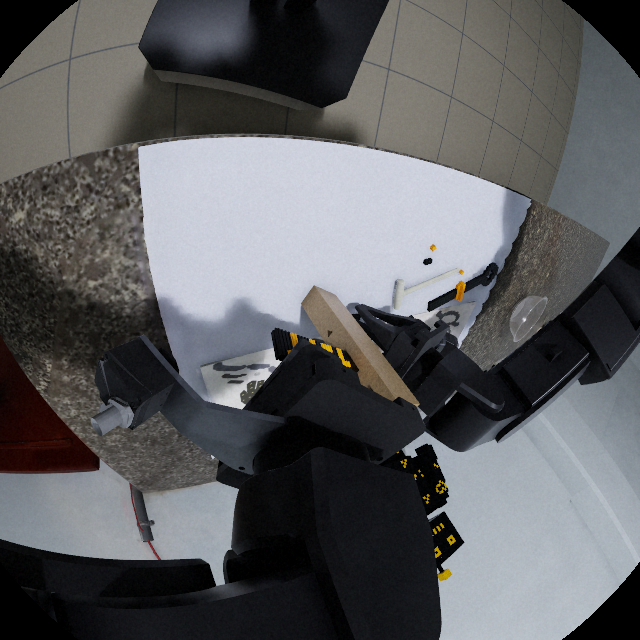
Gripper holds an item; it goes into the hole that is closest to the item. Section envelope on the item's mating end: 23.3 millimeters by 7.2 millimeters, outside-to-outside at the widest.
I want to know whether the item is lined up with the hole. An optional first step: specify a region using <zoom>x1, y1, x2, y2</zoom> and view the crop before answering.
<zoom>260, 290, 370, 400</zoom>
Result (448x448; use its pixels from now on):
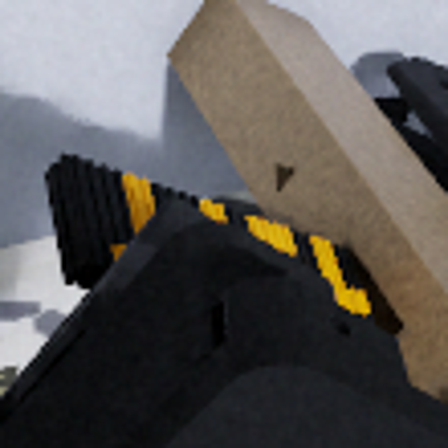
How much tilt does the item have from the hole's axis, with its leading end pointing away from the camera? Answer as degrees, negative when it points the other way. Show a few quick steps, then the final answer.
Leading end at (354, 300)
50 mm back along its center line: (181, 250)
If it were straight, that would be at (176, 262)
The difference has a component of 2.4 px towards the camera
At about 3.44 px/mm, that's 2.4 / 3.44 = 0.7 mm
Its tail end leans asin(0.7 / 50) = 1° that way, so its leading end points away from the camera
=> 1
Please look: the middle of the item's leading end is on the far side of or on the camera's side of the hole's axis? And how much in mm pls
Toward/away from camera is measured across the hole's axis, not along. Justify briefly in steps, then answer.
Leading end at (354, 300), hole at (364, 298)
Gap along the axis ≈ 2.9 mm
Pushed straight in, it lands at (363, 302)
Its miss has a component of 0.0 px away from the camera
Scale that way ≈ 3.47 px/mm
Offset = 0.0 / 3.47 = 0.0 mm
=> 0.0 mm
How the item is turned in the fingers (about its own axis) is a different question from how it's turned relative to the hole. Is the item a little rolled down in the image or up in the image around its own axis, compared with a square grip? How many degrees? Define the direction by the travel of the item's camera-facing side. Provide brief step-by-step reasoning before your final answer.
Across its leading end, its midline runs from (338, 255) to (370, 346)
Square in the fingers, that would run from (332, 261) to (377, 341)
So it's rolled about 10° down in the image
=> down, 10°
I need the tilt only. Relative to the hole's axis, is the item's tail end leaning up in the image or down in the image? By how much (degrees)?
up, 3°
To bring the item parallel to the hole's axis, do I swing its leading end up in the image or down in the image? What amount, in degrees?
up, 3°
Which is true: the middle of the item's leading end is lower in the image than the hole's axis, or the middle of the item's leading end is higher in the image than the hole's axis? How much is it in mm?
lower, 0.7 mm
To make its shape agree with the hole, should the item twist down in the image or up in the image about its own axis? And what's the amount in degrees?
up, 13°
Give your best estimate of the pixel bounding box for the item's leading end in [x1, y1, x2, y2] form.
[327, 247, 382, 354]
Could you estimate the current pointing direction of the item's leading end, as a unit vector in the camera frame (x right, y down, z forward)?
[0.70, 0.29, 0.65]
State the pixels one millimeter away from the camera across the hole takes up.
3.5
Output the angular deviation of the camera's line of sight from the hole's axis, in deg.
41°
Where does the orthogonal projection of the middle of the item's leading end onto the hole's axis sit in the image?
(355, 297)
